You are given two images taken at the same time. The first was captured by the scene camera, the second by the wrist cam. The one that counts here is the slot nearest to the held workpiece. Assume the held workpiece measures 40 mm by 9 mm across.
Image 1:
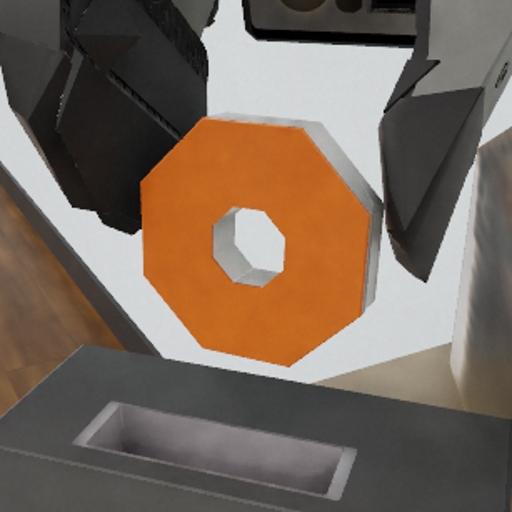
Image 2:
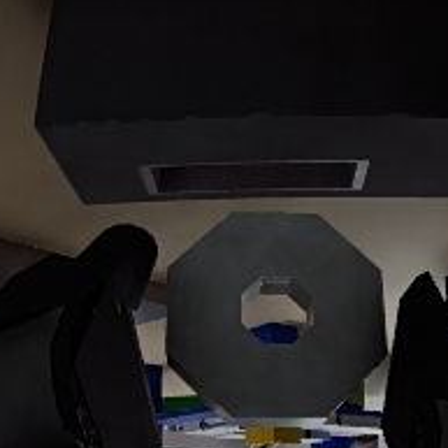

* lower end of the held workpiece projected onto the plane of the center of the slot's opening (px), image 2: [271, 154]
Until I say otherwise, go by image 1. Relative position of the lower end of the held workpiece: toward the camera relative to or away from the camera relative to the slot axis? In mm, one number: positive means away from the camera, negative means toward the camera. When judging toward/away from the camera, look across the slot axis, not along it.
8.2
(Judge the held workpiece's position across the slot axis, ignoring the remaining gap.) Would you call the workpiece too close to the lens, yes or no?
No
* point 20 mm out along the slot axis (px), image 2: [255, 262]
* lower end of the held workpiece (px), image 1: [254, 348]
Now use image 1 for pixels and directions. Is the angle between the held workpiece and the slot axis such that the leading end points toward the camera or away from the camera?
toward
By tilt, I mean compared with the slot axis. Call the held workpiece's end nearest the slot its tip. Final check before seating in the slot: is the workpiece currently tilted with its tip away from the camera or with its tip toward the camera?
It is tilted with its tip 5° toward the camera.
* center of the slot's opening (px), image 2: [253, 176]
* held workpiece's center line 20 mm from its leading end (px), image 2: [275, 317]
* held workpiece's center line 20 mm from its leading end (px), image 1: [258, 241]
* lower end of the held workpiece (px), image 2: [273, 222]
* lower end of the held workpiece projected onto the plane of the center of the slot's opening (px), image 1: [254, 418]
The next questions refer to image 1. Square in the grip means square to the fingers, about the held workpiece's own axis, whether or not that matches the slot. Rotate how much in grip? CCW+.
+6°
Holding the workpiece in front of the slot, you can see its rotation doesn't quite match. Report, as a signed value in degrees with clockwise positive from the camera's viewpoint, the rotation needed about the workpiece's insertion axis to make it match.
-5 degrees
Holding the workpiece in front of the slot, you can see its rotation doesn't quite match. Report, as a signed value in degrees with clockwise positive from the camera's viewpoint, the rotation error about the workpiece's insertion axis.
+5 degrees
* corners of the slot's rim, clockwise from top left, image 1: [120, 404], [344, 448], [326, 495], [84, 444]
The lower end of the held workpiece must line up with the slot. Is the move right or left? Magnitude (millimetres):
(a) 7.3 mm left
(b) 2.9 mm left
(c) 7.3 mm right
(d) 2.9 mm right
a
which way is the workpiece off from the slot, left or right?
right
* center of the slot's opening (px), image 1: [214, 446]
